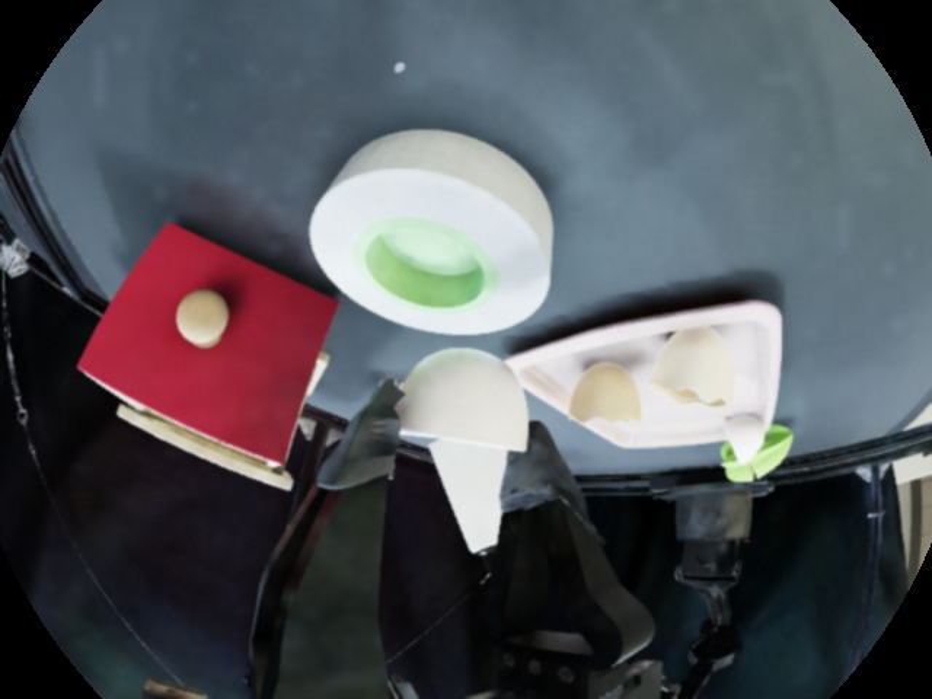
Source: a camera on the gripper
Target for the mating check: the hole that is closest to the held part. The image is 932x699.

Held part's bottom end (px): (472, 352)
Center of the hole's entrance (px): (423, 273)
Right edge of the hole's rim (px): (483, 288)
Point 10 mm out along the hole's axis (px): (415, 297)
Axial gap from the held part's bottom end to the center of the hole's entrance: 23.7 mm
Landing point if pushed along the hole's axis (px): (485, 289)

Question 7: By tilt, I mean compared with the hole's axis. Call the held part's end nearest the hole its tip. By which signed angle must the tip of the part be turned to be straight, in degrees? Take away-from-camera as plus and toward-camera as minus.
+10°

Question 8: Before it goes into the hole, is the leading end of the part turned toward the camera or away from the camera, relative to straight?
toward

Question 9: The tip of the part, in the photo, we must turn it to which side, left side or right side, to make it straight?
right
